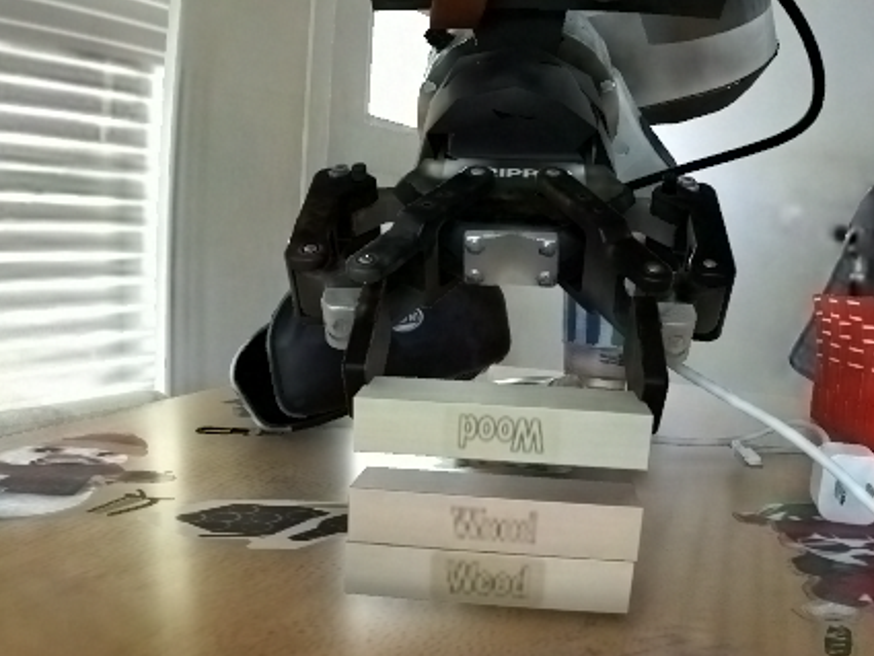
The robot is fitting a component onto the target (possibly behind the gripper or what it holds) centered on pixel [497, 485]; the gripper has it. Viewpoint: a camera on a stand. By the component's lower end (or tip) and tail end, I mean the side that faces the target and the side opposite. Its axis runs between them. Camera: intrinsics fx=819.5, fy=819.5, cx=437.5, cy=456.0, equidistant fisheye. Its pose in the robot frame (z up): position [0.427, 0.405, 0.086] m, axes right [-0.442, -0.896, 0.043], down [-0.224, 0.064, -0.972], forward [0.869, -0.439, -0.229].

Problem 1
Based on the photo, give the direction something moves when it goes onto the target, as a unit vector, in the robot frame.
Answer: [0.00, 0.00, -1.00]
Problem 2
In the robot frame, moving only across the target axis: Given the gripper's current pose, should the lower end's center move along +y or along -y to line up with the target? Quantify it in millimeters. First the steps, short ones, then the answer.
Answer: Move right ≈ -0.4 mm, along [-0.52, -0.85, 0.00]
Move to the far side ≈ -2.3 mm, along [0.85, -0.52, 0.00]
y: -0.4 × -0.85 + -2.3 × -0.52 = 1.5 mm
Answer: 1.5 mm +y
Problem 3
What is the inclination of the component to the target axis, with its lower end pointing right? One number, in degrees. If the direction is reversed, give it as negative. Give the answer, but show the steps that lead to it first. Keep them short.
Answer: Lower end at x=501, y=446
10 mm back along its center line: x=503, y=409
If it were straight, that would be at x=503, y=409
The difference has a component of 0.1 px left
At about 3.83 px/mm, that's 0.1 / 3.83 = 0.0 mm
Its tail end leans asin(0.0 / 10) = 0° that way
Answer: 0
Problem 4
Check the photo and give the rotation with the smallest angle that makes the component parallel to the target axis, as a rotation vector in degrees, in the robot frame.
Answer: [3, 4, 0]
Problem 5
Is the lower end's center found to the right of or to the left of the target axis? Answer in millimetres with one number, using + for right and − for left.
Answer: 0.4
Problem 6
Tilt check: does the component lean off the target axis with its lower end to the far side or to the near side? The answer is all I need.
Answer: far side
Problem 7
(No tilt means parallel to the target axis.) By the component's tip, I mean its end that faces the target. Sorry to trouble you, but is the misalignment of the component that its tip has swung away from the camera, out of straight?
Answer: Yes
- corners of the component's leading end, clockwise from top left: x=370, y=425, x=635, y=441, x=647, y=470, x=352, y=452
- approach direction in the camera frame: [-0.04, 0.97, 0.23]
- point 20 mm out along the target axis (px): x=502, y=410
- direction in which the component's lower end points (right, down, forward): [-0.03, 0.95, 0.31]
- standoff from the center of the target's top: 10.0 mm
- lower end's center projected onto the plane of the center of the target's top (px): x=499, y=483
